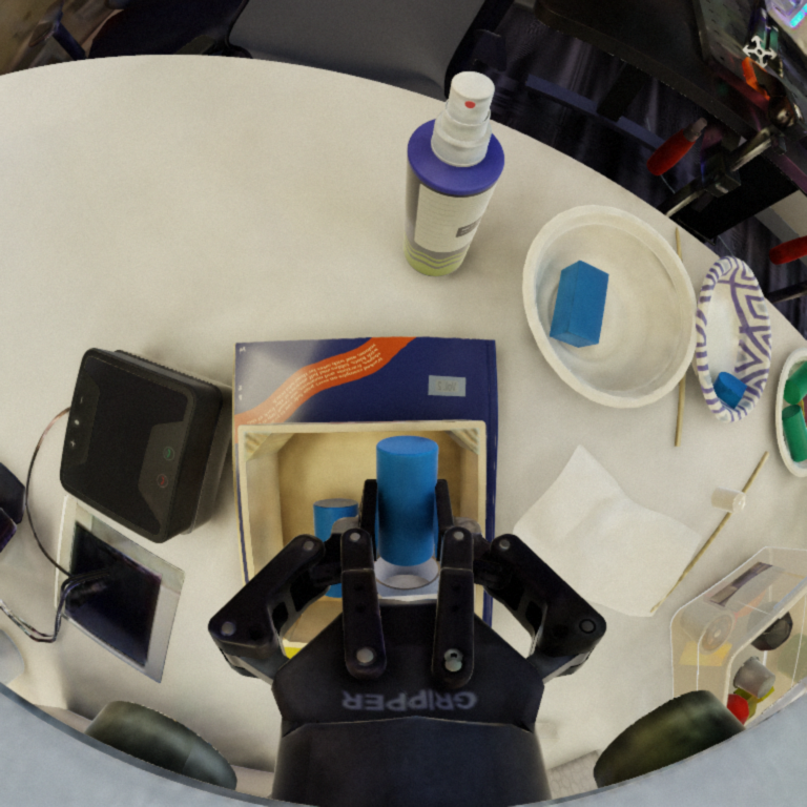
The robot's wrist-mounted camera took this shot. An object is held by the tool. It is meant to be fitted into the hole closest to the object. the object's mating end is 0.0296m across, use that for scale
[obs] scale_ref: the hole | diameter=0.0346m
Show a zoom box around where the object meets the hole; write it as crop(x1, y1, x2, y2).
crop(310, 360, 570, 620)
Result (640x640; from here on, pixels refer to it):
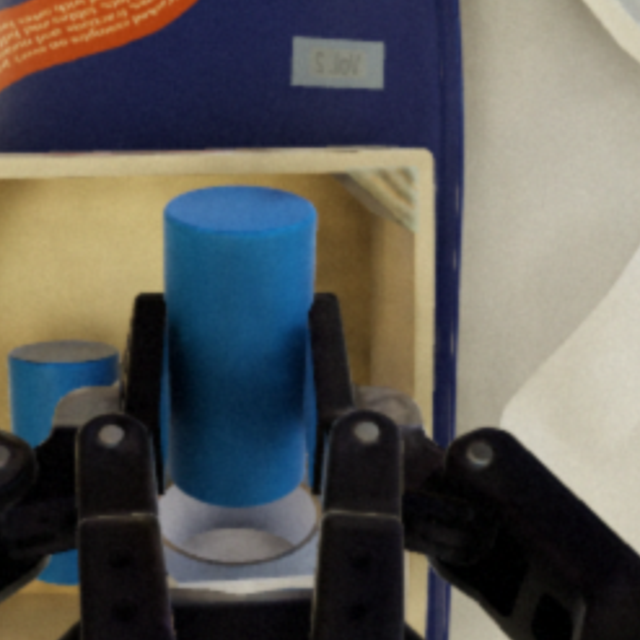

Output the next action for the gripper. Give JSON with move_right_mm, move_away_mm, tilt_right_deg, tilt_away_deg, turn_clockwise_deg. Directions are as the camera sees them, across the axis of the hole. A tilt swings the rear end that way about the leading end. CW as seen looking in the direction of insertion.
{"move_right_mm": -0.2, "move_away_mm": -3.5, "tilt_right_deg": -1, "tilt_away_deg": 0, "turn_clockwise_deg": 0}

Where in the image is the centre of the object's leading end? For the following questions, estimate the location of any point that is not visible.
(236, 470)

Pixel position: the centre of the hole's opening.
(235, 511)

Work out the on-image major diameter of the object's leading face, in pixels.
138 px

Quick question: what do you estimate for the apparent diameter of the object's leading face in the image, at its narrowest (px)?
75 px

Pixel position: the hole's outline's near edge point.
(235, 561)

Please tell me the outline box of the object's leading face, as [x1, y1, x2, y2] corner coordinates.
[167, 435, 305, 510]

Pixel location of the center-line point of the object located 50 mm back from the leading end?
(239, 255)

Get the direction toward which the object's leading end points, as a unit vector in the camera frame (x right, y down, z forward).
[-0.01, 0.97, 0.22]

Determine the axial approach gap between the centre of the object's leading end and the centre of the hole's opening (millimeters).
8.7 mm

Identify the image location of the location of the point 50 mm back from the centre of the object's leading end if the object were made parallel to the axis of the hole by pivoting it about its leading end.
(236, 256)
